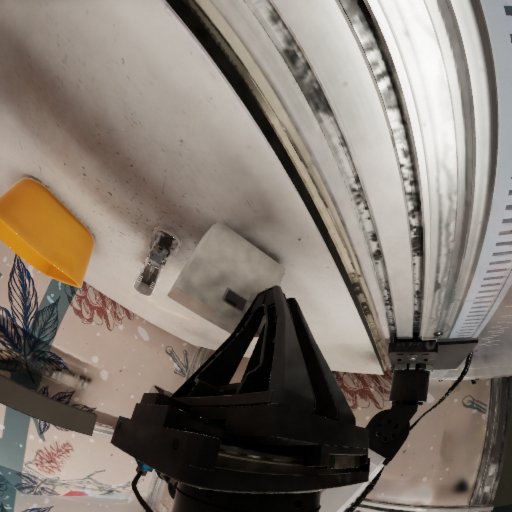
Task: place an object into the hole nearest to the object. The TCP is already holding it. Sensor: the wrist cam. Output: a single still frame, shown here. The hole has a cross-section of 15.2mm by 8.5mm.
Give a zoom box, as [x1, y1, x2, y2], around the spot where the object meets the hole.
[190, 250, 300, 360]
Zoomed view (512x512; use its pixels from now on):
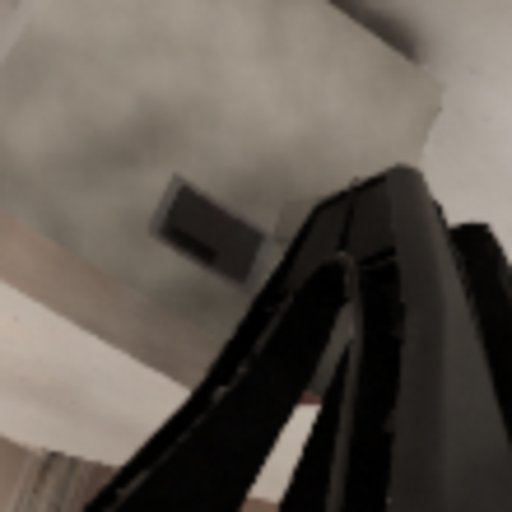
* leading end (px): [311, 241]
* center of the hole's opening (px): [212, 235]
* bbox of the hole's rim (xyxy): [157, 183, 265, 286]
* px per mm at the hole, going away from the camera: 6.1
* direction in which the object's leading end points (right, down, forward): [-0.64, 0.20, 0.74]
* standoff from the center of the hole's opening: 14.4 mm
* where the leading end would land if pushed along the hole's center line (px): [261, 256]
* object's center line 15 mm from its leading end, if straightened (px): [372, 221]

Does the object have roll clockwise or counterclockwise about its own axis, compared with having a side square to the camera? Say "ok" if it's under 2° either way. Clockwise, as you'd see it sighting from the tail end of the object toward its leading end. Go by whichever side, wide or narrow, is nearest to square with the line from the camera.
clockwise

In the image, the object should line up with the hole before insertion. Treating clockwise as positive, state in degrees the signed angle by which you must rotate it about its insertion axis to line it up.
+6°

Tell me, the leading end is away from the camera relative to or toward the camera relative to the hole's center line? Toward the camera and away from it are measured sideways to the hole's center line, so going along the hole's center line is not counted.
away

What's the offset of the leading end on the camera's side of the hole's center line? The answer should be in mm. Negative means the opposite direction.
-6.5

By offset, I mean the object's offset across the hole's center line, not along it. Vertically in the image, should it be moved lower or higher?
Higher

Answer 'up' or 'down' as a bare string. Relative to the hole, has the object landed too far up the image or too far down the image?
down

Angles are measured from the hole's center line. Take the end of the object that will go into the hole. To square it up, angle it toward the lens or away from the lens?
Away from the lens

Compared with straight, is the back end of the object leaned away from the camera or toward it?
Away from the camera

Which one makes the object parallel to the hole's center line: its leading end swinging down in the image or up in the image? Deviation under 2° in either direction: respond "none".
down
